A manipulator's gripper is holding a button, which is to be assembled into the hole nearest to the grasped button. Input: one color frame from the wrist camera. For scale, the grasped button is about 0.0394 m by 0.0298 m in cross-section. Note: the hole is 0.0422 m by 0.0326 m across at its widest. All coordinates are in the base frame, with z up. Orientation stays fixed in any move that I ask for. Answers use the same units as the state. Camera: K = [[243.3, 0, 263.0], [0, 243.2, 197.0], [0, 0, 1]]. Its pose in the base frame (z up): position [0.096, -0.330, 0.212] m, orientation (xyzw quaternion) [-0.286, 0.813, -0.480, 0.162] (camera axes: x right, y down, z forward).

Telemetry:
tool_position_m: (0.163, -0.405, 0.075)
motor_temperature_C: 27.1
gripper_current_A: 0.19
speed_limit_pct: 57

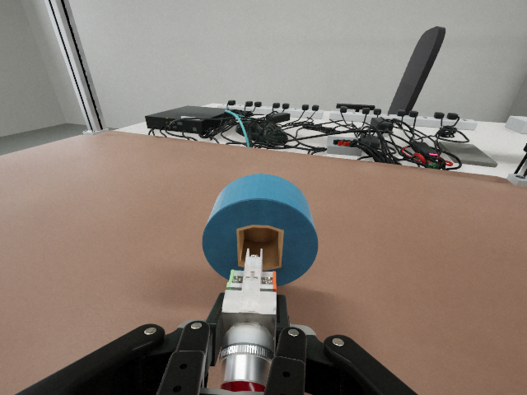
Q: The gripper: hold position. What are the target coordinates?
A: (0.163, -0.405, 0.075)
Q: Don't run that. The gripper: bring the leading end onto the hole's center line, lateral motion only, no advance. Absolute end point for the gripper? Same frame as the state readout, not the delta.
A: (0.161, -0.407, 0.074)
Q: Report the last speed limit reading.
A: 57%
